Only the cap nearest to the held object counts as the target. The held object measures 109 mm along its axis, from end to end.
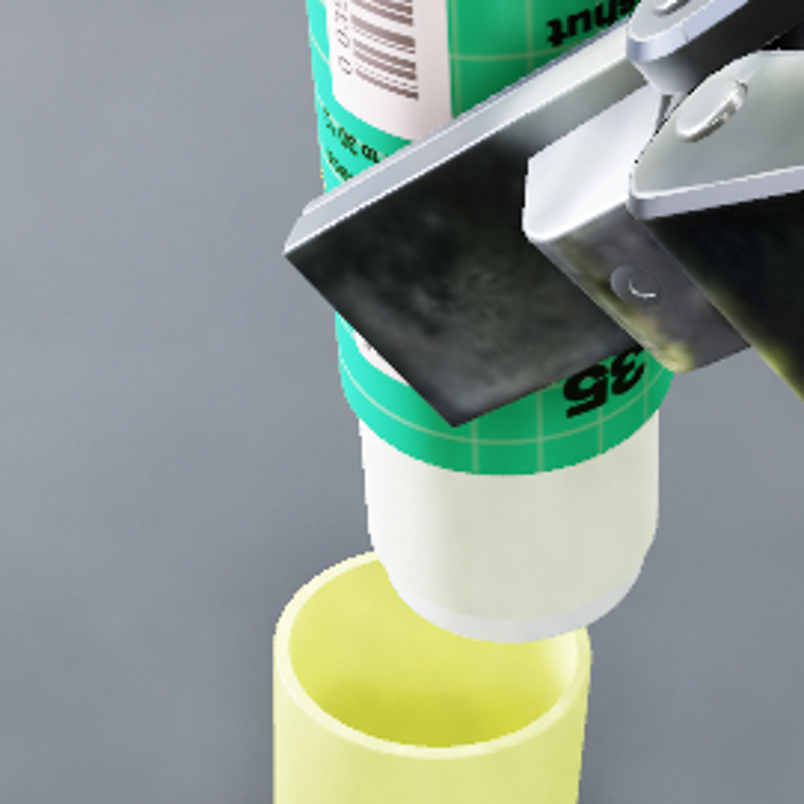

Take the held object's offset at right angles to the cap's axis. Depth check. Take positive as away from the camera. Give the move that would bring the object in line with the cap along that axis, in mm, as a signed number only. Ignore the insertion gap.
-4
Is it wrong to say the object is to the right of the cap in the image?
No
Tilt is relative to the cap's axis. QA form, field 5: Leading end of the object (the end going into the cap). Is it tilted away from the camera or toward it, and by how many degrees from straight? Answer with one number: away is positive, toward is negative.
6°
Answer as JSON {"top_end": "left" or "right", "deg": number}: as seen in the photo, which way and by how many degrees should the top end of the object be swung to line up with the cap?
{"top_end": "right", "deg": 4}
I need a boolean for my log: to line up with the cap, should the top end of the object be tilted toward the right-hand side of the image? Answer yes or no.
yes
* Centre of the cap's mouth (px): [432, 647]
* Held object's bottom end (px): [514, 550]
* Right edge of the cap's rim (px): [577, 655]
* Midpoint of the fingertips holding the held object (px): [434, 176]
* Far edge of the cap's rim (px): [439, 553]
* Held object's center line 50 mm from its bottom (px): [498, 132]
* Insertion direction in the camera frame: [-0.04, 0.75, 0.66]
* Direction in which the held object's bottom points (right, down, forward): [0.04, 0.68, 0.73]
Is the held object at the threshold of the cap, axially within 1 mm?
No
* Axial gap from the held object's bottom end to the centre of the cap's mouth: 9 mm
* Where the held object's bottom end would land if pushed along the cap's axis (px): [509, 621]
